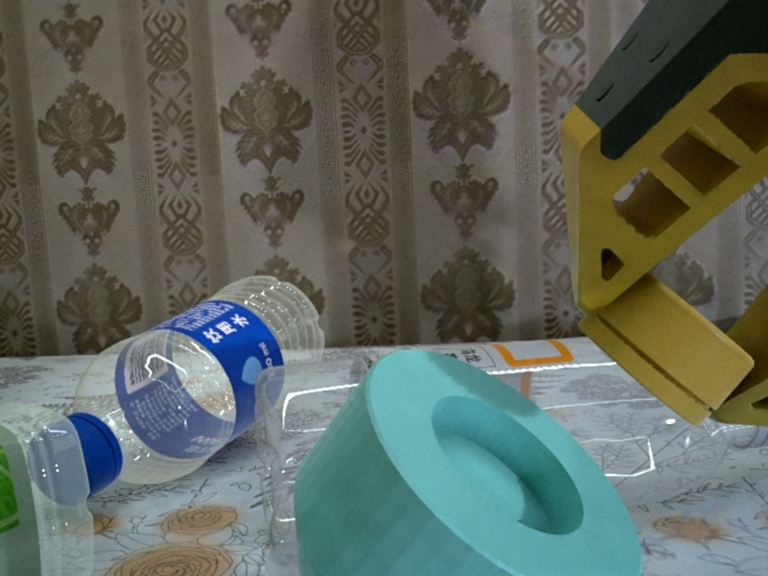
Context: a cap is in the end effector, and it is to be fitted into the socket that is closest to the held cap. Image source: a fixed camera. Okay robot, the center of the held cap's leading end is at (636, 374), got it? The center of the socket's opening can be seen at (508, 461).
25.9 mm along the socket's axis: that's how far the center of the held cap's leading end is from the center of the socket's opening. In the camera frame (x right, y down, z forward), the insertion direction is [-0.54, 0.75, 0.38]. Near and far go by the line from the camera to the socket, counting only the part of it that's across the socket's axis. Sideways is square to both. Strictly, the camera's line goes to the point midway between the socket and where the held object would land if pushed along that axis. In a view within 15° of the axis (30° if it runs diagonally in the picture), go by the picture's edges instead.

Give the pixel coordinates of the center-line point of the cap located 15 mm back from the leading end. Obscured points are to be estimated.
(689, 315)
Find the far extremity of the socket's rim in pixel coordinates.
(533, 434)
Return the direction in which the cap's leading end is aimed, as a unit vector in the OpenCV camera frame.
[-0.63, 0.76, 0.16]
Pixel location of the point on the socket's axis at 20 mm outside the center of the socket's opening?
(571, 387)
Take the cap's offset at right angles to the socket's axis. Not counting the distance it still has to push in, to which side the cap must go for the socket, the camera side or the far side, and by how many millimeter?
To the camera side, 12.9 mm.
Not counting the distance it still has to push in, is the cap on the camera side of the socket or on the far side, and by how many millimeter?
On the far side, 12.9 mm.
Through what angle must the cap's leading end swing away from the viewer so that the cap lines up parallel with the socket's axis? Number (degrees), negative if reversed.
+14
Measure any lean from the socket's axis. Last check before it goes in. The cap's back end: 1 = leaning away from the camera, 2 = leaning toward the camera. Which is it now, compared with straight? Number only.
1
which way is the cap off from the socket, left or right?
right
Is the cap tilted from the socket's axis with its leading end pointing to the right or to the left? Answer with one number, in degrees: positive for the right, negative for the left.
-1
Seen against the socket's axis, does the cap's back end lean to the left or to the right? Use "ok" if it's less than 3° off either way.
ok
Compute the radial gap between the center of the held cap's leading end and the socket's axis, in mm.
14.9 mm
